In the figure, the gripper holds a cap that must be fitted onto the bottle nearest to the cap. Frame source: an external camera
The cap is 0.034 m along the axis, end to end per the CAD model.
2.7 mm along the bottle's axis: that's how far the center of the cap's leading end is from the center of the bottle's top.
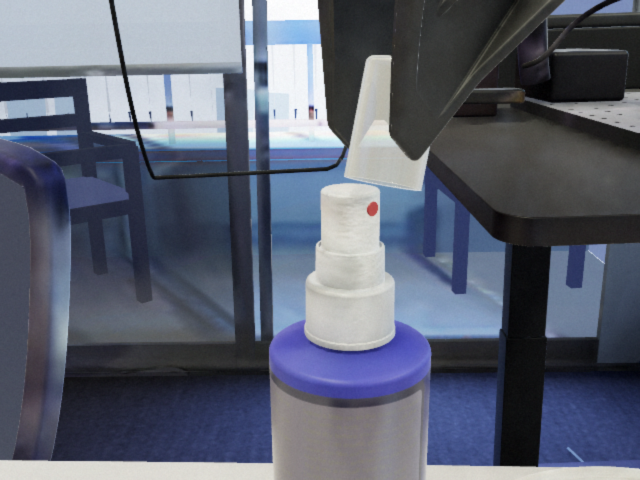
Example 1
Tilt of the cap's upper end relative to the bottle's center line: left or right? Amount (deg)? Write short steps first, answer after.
Leading end at (382,183)
10 mm back along its center line: (389,148)
If it were straight, that would be at (382,148)
The difference has a component of 6.5 px right
At about 3.6 px/mm, that's 6.5 / 3.6 = 1.8 mm
Its upper end leans asin(1.8 / 10) = 10° that way, so its leading end points left
Answer: Right, 10 degrees

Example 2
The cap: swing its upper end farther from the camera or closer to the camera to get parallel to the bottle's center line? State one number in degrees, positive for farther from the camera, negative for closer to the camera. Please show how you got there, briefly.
Leading end at (382,183)
10 mm back along its center line: (389,148)
If it were straight, that would be at (382,148)
The difference has a component of 0.9 px farther from the camera
At about 0.58 px/mm, that's 0.9 / 0.58 = 1.6 mm
Its upper end leans asin(1.6 / 10) = 9° that way, so its leading end points closer to the camera
Answer: -9

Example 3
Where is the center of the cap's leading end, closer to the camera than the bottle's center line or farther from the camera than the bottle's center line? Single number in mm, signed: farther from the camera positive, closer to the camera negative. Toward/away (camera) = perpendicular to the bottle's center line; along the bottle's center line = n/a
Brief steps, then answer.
Leading end at (382,183), bottle at (350,188)
Gap along the axis ≈ 2.7 mm
Pushed straight on, it lands at (382,193)
Its miss has a component of 4.3 px closer to the camera
Scale that way ≈ 0.76 px/mm
Offset = 4.3 / 0.76 = 5.7 mm
Answer: -5.7
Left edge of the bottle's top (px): (320,188)
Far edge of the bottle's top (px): (351,182)
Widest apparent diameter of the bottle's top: 59 px
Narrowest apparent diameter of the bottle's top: 13 px
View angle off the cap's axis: 87 degrees
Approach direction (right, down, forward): [0.02, 0.96, 0.29]
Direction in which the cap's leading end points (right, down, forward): [-0.17, 0.97, 0.15]
